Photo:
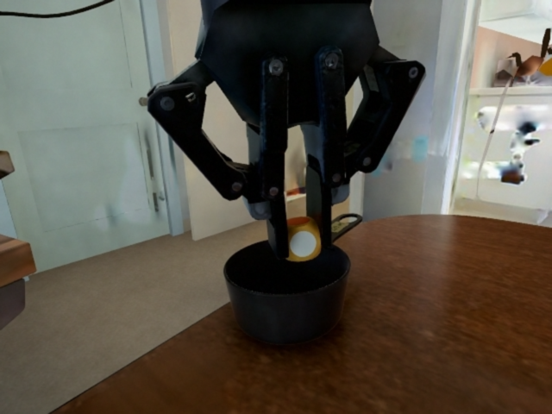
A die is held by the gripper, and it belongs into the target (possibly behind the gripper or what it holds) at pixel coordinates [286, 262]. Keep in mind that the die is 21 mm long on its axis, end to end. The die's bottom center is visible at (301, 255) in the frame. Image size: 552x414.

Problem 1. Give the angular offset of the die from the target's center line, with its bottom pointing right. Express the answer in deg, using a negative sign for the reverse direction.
6
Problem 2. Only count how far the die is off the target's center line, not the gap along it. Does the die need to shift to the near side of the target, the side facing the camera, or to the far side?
far
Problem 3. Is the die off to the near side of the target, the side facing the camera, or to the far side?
near
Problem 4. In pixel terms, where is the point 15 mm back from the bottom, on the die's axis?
(298, 231)
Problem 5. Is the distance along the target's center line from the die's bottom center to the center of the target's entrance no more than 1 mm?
no
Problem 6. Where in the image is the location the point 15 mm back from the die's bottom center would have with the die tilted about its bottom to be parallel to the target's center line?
(301, 231)
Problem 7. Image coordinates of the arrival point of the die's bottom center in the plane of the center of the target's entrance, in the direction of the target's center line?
(301, 276)
